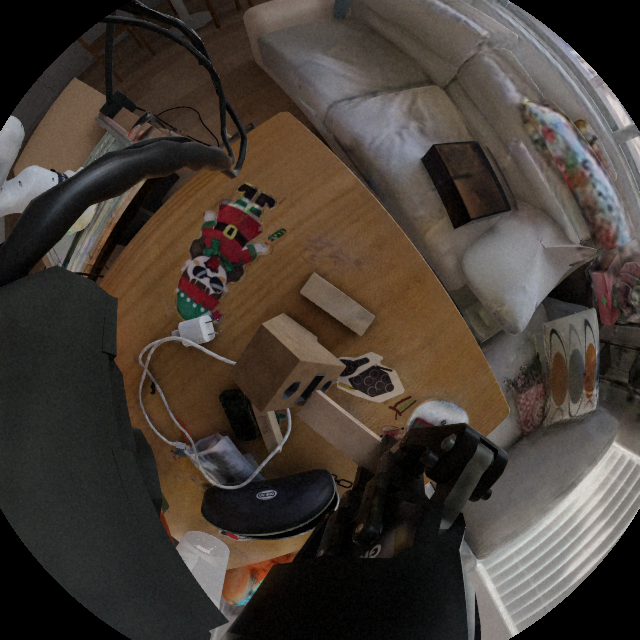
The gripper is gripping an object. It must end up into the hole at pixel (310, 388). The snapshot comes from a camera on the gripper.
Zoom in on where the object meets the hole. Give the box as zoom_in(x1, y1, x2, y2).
zoom_in(250, 330, 410, 490)
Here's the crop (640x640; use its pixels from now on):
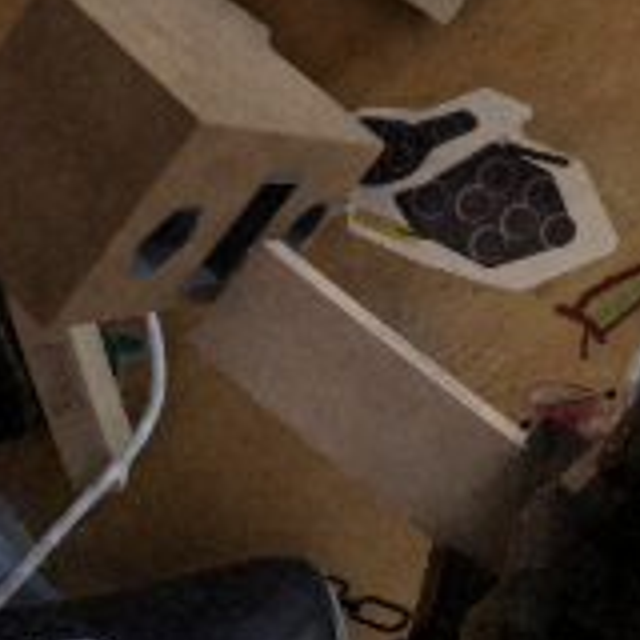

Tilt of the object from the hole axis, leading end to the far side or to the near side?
Near side

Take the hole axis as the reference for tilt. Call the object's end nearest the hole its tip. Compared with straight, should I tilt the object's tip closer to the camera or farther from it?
Farther from the camera.

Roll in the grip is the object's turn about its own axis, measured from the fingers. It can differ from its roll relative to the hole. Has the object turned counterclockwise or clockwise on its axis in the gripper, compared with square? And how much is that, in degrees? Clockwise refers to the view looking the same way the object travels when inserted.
11 degrees clockwise

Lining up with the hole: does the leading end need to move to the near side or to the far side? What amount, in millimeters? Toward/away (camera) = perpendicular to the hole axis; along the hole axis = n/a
Hard to tell from this view: somewhere between 15 mm to the near side and 4 mm to the near side. I'd look again from closer, or from another side.

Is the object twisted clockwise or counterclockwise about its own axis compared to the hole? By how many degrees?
8 degrees clockwise

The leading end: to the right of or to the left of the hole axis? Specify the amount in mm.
9 mm left

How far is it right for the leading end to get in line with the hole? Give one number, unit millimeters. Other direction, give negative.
9

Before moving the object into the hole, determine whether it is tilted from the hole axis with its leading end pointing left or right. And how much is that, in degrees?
3 degrees left

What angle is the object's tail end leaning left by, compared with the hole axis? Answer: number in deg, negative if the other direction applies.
-3

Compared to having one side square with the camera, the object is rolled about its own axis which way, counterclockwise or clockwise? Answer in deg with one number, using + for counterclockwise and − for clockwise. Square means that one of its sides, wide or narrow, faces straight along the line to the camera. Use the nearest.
12
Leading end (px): [232, 288]
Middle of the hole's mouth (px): [242, 235]
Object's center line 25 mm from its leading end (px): [333, 371]
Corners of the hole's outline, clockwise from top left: [264, 183], [298, 184], [222, 282], [182, 288]
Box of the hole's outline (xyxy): [182, 183, 298, 288]
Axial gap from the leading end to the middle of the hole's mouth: 4 mm
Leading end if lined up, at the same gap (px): [257, 250]
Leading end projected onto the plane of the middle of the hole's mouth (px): [217, 274]
